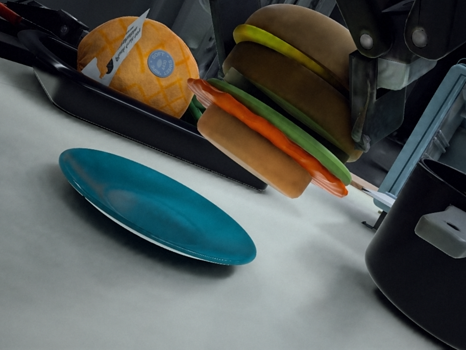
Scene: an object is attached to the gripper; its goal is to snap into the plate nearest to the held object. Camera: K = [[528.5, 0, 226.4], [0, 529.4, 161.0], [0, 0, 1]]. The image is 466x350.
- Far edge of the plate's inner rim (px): x=177, y=182
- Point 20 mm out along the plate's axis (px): x=183, y=163
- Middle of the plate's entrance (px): x=163, y=200
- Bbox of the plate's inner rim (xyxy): [66, 150, 252, 258]
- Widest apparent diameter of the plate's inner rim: 207 px
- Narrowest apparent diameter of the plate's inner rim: 56 px

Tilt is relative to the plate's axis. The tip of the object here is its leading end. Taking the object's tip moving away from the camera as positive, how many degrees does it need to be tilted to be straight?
9°
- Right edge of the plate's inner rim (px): x=252, y=248
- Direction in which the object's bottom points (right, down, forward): [-0.59, 0.81, -0.02]
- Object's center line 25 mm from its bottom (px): x=279, y=116
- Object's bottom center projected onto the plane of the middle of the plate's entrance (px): x=203, y=238
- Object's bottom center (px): x=243, y=165

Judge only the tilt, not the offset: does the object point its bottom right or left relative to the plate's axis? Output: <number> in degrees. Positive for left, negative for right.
7

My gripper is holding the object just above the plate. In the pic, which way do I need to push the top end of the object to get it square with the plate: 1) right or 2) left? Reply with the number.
2

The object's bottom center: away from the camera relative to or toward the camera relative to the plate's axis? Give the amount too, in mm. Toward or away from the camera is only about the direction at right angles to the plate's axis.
Toward, 22.4 mm

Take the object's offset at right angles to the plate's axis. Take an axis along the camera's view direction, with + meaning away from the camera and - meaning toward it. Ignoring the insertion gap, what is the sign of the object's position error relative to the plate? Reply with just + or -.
-
